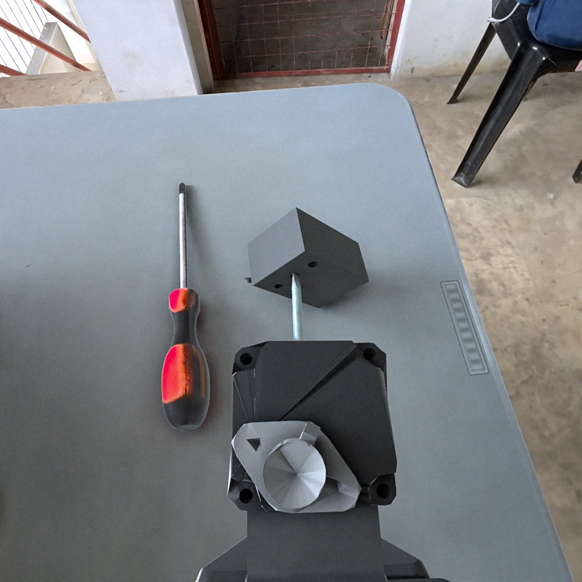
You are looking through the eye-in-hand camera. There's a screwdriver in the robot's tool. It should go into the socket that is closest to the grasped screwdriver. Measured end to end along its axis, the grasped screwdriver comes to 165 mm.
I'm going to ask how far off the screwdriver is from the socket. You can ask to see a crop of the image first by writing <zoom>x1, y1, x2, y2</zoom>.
<zoom>250, 240, 350, 340</zoom>
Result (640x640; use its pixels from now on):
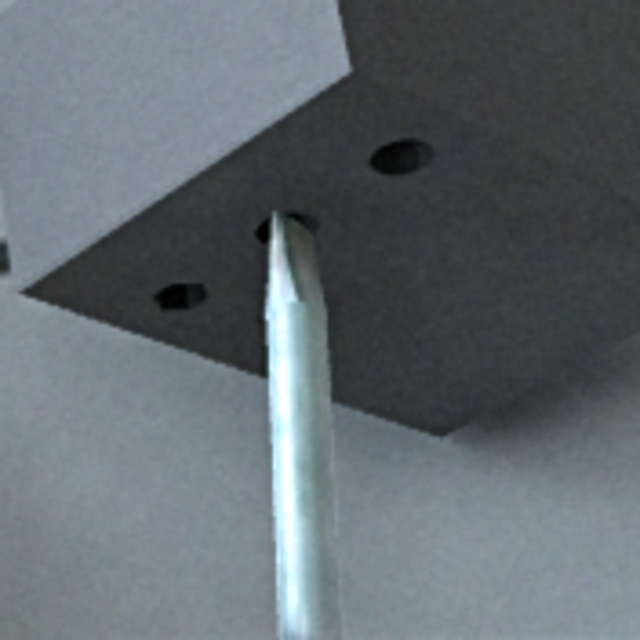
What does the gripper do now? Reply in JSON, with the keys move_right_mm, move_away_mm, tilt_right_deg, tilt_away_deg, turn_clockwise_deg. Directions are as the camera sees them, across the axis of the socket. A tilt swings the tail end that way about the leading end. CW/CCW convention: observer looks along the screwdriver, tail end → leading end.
{"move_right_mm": -0.6, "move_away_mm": 4.8, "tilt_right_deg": 6, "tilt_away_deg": 11, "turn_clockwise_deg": 0}
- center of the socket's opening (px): (287, 229)
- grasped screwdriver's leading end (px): (292, 223)
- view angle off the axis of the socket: 60 degrees
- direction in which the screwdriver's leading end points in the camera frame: [-0.03, -0.78, 0.62]
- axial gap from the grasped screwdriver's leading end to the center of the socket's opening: 2.2 mm
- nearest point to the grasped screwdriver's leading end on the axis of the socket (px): (290, 248)
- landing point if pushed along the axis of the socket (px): (289, 205)
